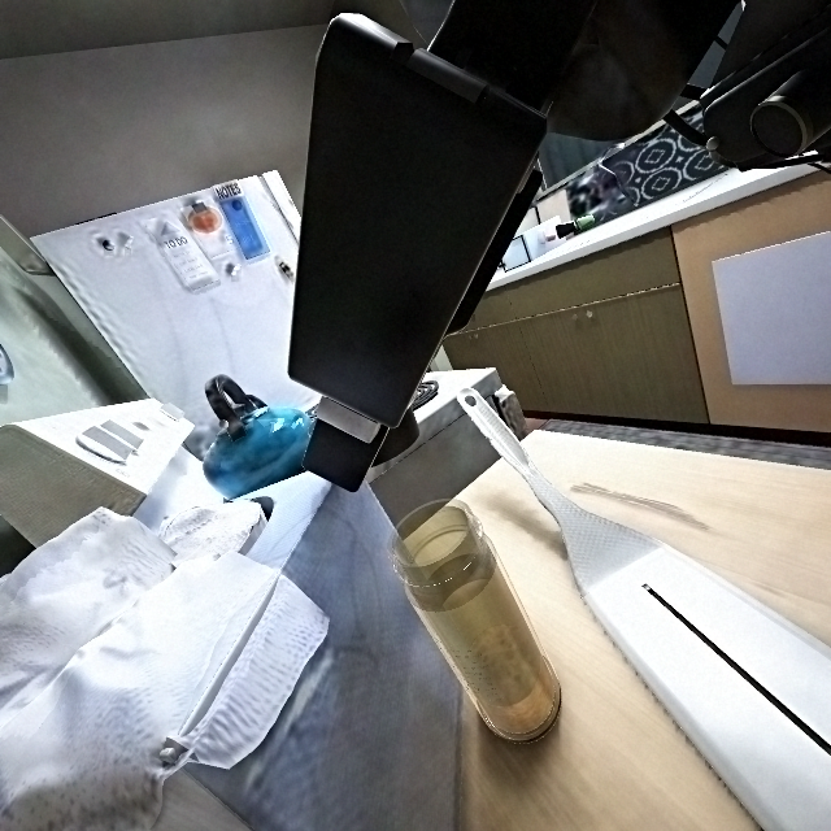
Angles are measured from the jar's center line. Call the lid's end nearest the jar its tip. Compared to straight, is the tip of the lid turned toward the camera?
No
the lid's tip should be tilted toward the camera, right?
yes
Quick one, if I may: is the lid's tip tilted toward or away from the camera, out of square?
Away
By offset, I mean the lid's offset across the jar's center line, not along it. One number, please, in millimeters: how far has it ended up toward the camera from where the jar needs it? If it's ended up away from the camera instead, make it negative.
-18 mm
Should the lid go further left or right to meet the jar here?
right
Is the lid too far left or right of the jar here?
left
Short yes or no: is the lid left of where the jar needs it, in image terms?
Yes
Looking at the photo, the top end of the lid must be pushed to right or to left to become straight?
left
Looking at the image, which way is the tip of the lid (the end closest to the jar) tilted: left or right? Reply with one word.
left
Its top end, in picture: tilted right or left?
right
